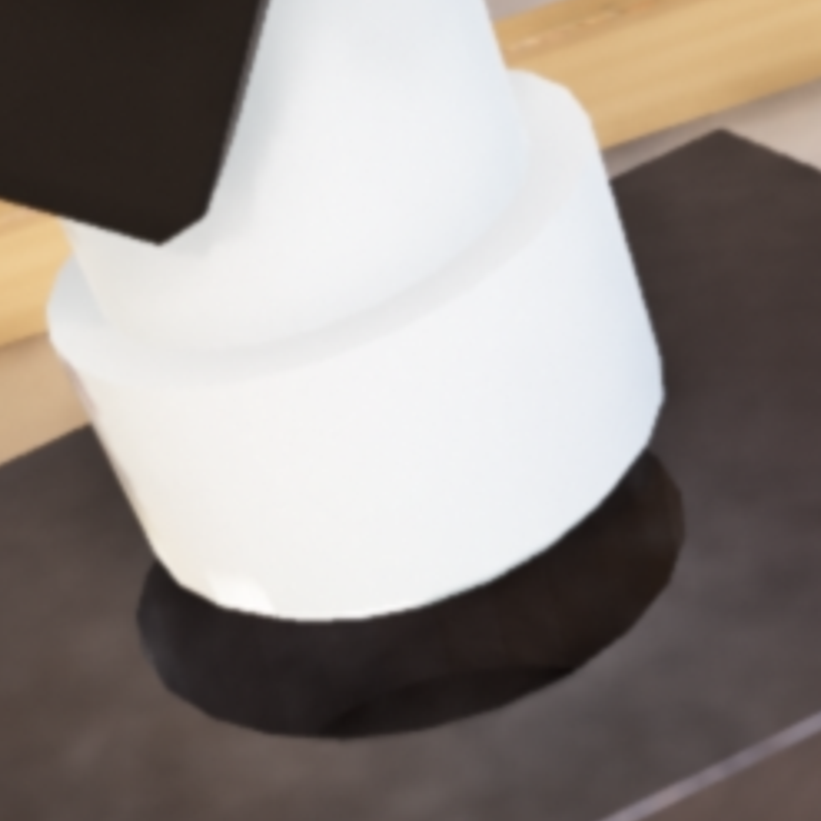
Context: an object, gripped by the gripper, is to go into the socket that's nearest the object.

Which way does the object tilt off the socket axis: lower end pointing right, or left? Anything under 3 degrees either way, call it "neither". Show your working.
Lower end at [402, 462]
30 mm back along its center line: [256, 83]
If it were straight, that would be at [293, 63]
The difference has a component of 40.7 px left
At about 16.28 px/mm, that's 40.7 / 16.28 = 2.5 mm
Its tail end leans asin(2.5 / 30) = 5° that way, so its lower end points right
Final answer: right
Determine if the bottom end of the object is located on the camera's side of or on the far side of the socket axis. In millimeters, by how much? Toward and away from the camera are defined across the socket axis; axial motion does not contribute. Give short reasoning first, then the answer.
Lower end at [402, 462], socket at [398, 556]
Gap along the axis ≈ 4.8 mm
Pushed straight in, it lands at [417, 518]
Its miss has a component of 32.1 px away from the camera
Scale that way ≈ 7.58 px/mm
Offset = 32.1 / 7.58 = 4.2 mm
Final answer: 4.2 mm to the far side
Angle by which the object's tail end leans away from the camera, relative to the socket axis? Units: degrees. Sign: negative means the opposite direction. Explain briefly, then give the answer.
Lower end at [402, 462]
30 mm back along its center line: [256, 83]
If it were straight, that would be at [293, 63]
The difference has a component of 4.9 px towards the camera
At about 5.54 px/mm, that's 4.9 / 5.54 = 0.9 mm
Its tail end leans asin(0.9 / 30) = 2° that way, so its lower end points away from the camera
Final answer: -2
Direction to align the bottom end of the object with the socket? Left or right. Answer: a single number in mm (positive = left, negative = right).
2.0
